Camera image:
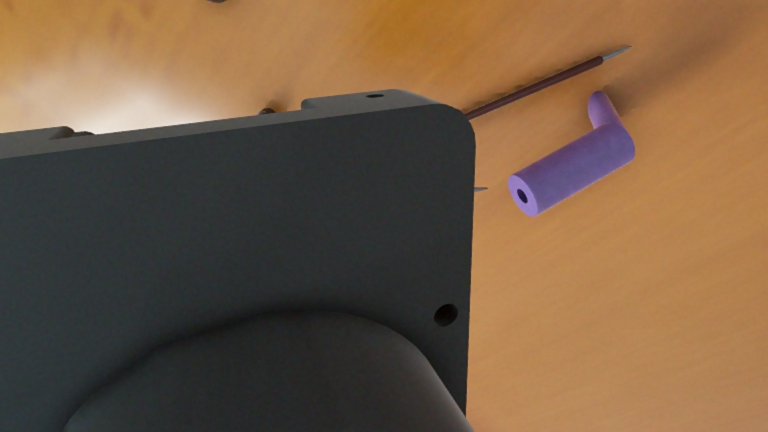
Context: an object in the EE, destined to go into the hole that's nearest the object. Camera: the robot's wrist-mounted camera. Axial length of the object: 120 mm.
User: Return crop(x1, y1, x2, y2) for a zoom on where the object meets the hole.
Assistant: crop(460, 140, 560, 240)
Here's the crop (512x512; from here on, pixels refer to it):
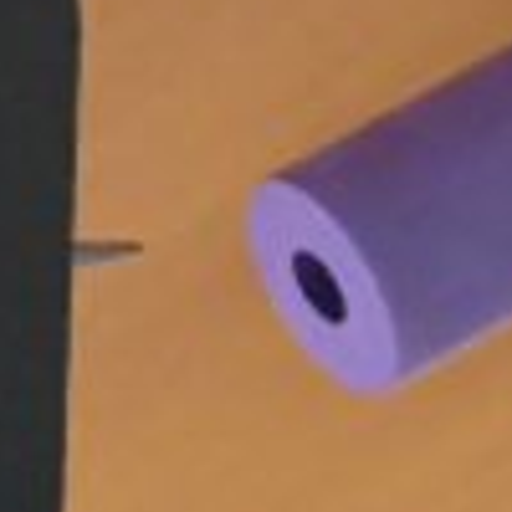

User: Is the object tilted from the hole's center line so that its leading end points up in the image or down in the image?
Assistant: down

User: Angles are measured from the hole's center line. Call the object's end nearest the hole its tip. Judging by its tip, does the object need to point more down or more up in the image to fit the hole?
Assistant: up

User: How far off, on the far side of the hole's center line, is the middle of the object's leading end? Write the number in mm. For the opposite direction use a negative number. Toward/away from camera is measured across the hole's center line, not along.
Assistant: 5.7

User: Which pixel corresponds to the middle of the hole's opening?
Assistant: [318, 287]

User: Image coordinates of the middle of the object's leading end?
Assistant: [145, 247]

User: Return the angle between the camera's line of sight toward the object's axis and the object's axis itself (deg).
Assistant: 66

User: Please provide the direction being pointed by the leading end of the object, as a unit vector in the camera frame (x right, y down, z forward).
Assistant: [0.98, -0.12, 0.19]

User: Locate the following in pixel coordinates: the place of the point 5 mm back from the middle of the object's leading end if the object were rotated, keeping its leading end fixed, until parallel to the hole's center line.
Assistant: [87, 279]

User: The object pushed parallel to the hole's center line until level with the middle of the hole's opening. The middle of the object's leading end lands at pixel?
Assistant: [230, 200]

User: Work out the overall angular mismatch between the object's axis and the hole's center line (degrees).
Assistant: 22
